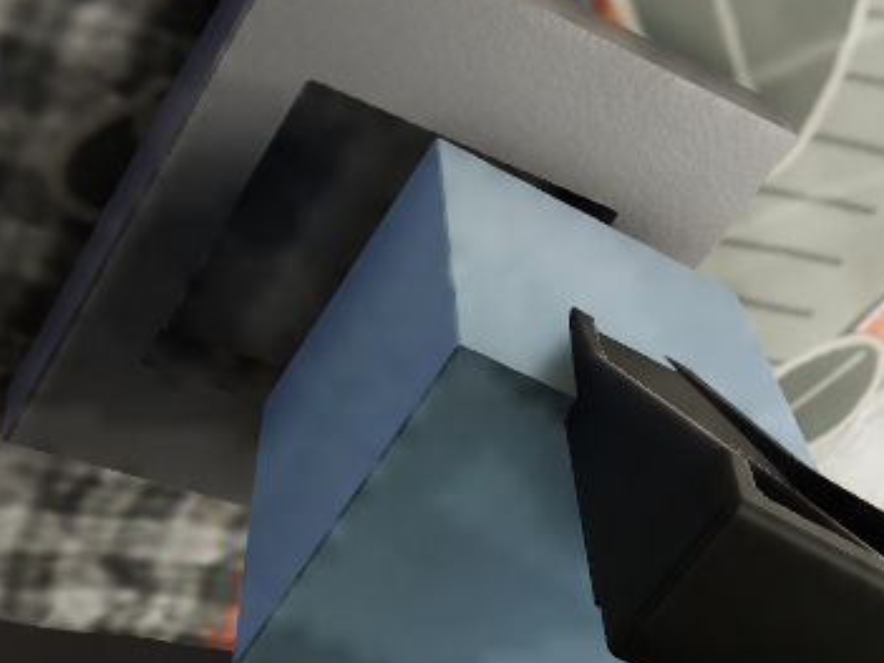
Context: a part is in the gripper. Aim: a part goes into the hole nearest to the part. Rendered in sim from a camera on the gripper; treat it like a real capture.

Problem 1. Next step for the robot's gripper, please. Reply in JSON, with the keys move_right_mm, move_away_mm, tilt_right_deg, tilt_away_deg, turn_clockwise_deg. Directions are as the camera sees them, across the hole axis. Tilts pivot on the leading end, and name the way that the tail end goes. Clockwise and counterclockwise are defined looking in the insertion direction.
{"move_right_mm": -15.9, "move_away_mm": -14.5, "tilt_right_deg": 7, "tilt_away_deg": 7, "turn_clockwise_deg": 0}
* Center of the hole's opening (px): [383, 287]
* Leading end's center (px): [498, 347]
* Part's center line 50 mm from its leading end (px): [529, 550]
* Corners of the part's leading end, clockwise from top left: [436, 134], [736, 291], [551, 530], [262, 404]
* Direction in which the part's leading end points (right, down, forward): [-0.08, -0.42, 0.91]
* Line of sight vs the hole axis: 37°
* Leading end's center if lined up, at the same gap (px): [390, 313]
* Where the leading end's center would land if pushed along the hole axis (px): [489, 321]
